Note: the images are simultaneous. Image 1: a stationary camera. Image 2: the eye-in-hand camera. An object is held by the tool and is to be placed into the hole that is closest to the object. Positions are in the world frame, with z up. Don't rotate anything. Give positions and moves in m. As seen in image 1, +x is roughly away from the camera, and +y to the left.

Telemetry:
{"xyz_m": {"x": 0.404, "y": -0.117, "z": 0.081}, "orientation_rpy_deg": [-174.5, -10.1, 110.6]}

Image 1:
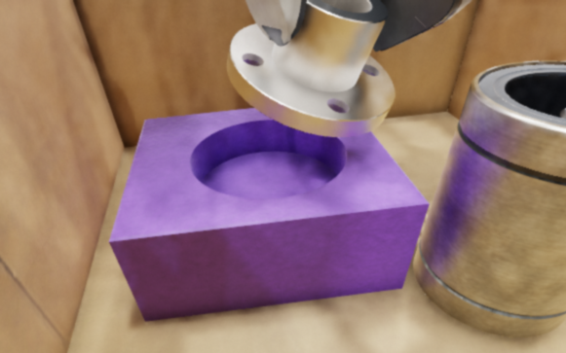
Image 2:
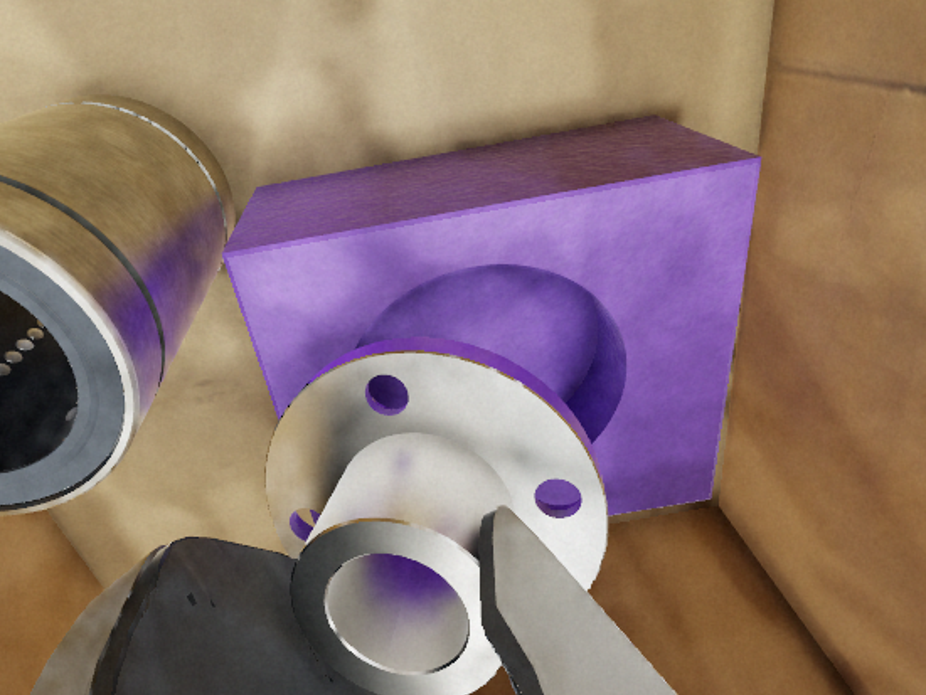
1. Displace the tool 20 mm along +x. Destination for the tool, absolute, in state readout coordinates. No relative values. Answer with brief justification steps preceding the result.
Now at {"x": 0.404, "y": -0.117, "z": 0.081}
Move by {"x": 0.020, "y": 0.000, "z": 0.000}
x: 0.404 + 0.020 = 0.424
y: -0.117 + 0.000 = -0.117
z: 0.081 + 0.000 = 0.081
Answer: {"x": 0.424, "y": -0.117, "z": 0.081}
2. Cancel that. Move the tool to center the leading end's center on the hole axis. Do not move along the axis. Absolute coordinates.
{"x": 0.407, "y": -0.103, "z": 0.081}
